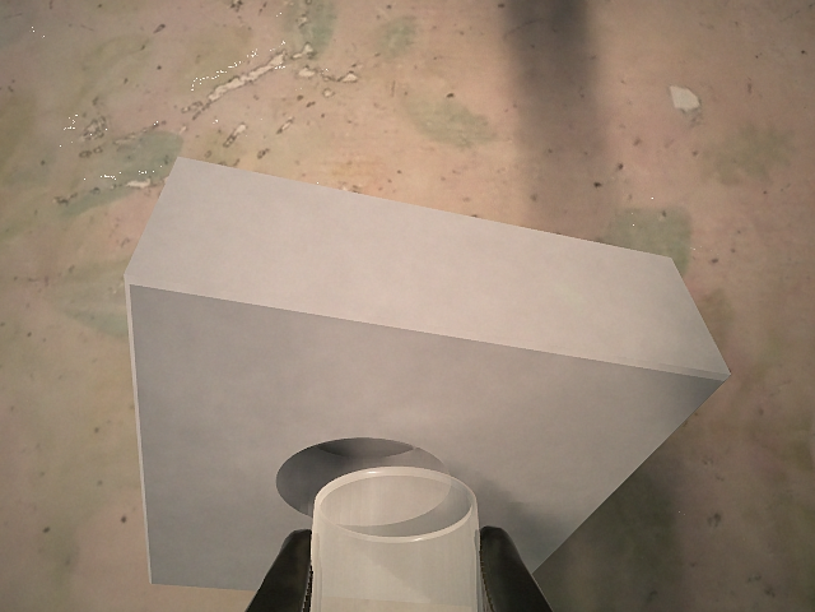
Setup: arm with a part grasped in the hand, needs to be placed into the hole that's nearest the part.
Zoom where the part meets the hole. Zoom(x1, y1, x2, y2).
zoom(210, 232, 590, 612)
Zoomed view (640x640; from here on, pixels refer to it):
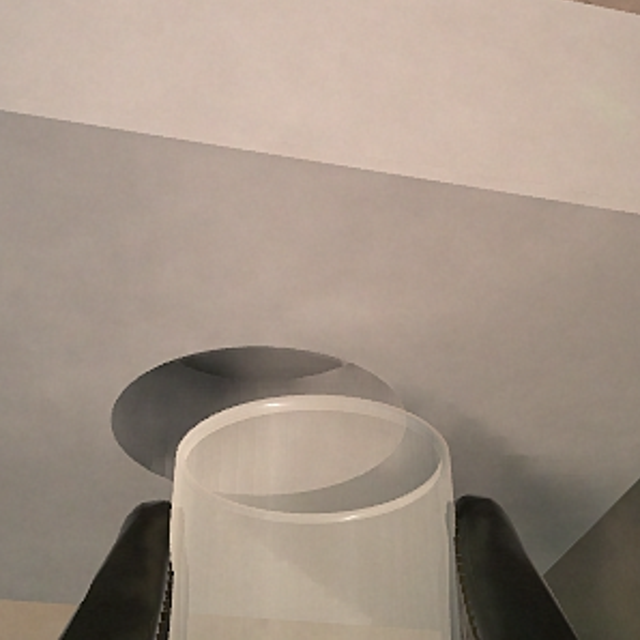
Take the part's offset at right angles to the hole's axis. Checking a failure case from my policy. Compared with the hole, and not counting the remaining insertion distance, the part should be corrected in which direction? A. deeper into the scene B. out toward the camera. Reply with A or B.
A
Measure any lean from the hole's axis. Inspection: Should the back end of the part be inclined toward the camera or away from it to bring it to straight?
The back end should be inclined 2° toward the camera.
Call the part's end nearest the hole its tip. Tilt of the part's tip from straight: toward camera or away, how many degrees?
Toward, 2°
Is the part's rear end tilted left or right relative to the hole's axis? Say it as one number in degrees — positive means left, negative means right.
1
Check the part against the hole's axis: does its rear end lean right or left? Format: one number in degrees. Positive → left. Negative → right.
1
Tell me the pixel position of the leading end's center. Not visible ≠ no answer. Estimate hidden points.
[313, 460]
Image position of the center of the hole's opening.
[259, 428]
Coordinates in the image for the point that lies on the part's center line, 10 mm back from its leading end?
[313, 569]
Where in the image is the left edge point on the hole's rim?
[111, 428]
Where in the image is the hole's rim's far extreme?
[261, 495]
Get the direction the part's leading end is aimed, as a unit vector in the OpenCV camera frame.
[-0.01, -0.73, 0.69]
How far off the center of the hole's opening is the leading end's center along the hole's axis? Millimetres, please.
3.7 mm
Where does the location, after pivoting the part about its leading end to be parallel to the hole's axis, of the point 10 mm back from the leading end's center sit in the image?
[314, 568]
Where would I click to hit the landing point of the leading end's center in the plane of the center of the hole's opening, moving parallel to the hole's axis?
[312, 424]
